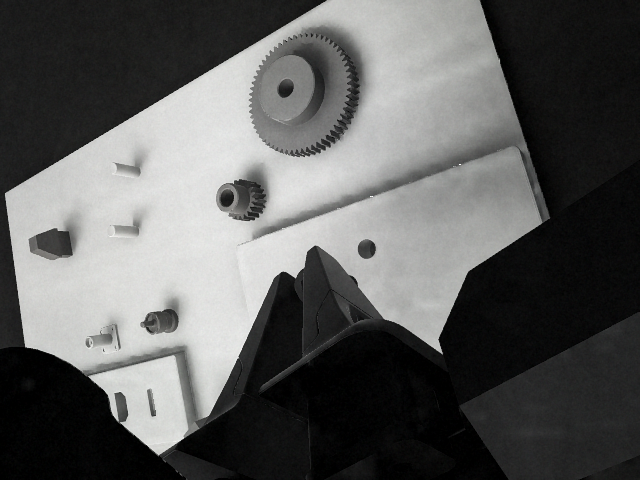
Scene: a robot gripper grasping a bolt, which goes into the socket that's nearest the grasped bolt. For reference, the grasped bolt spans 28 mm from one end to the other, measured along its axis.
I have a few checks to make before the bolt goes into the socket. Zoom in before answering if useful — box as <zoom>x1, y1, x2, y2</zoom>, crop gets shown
<zoom>330, 220, 450, 340</zoom>
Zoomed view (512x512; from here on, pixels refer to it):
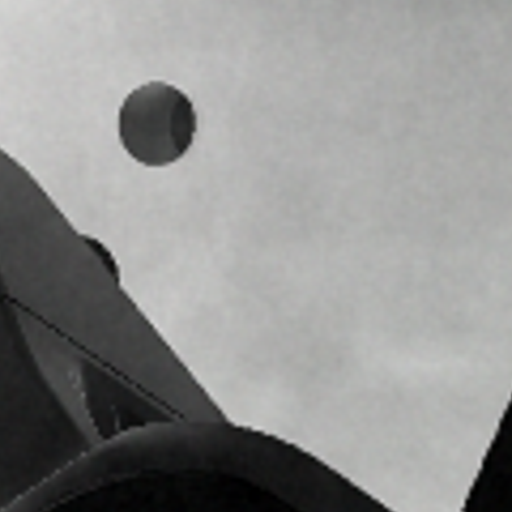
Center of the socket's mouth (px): (155, 123)
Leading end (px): (79, 279)
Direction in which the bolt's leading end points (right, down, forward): [0.50, 0.09, 0.86]
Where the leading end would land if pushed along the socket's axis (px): (251, 260)

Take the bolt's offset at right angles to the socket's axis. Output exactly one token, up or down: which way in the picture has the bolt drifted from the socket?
down

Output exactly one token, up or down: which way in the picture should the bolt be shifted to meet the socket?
up

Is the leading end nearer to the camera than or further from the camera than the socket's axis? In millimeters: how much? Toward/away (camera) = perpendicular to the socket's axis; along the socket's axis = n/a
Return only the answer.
10 mm nearer

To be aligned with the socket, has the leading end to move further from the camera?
Yes

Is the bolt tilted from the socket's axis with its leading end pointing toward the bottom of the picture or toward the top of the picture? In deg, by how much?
Unclear from this view: probably between 22 deg up and 11 deg down. A closer look or another angle would help.

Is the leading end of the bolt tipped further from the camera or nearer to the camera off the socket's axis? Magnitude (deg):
Hard to tell from this view: somewhere between 27 deg nearer and 6 deg further. A closer look or another angle would help.
